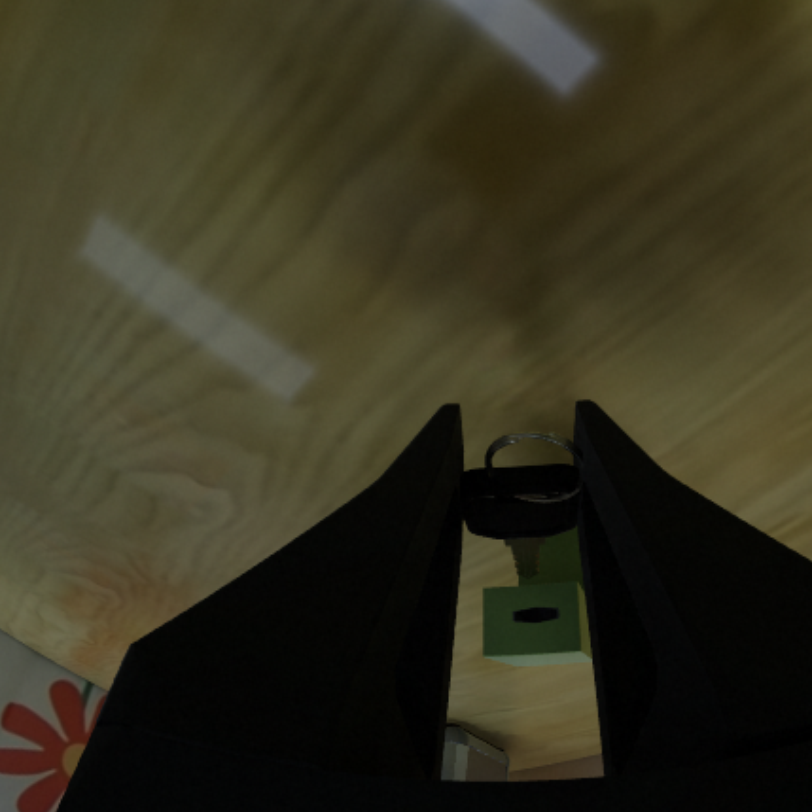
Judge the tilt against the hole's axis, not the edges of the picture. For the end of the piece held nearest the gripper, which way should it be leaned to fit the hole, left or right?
left
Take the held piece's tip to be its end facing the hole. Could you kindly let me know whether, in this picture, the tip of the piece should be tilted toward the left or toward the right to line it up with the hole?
The tip should be tilted toward the right.
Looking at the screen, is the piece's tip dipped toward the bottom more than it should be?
Yes
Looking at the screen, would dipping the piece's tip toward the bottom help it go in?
No
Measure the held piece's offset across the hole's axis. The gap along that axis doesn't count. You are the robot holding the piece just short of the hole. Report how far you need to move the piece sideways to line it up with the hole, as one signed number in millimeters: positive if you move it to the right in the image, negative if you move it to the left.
+0.9 mm
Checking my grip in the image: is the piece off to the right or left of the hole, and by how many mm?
Left, 0.9 mm
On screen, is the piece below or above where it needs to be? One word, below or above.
above
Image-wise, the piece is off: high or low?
High
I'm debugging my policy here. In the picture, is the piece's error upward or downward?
Upward
